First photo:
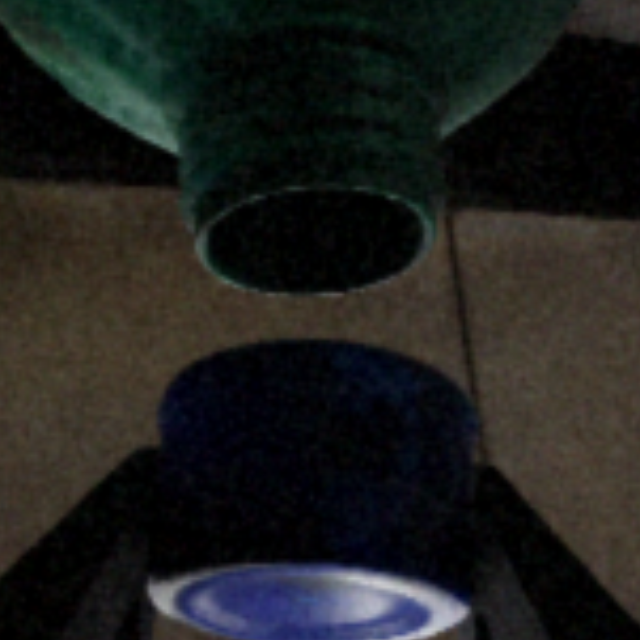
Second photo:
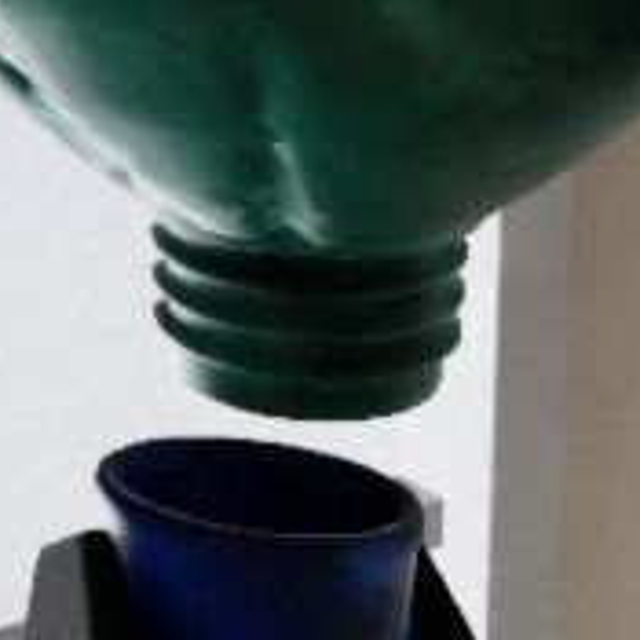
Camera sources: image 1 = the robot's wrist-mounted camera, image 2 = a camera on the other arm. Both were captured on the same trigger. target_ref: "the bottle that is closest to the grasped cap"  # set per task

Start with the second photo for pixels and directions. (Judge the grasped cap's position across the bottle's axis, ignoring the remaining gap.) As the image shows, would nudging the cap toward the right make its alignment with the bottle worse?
No

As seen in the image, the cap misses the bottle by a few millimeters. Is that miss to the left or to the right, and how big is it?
To the left, 4.5 mm

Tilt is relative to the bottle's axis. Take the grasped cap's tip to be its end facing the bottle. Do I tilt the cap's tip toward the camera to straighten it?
Yes.

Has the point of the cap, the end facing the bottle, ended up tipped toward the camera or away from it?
Away from it

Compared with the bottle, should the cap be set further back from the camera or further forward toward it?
Further forward

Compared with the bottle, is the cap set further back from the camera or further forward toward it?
Further back

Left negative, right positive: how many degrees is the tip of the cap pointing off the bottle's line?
3.2°

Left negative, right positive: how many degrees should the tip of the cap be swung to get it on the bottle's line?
-3.2°

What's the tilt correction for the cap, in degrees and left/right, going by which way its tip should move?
3.2° left
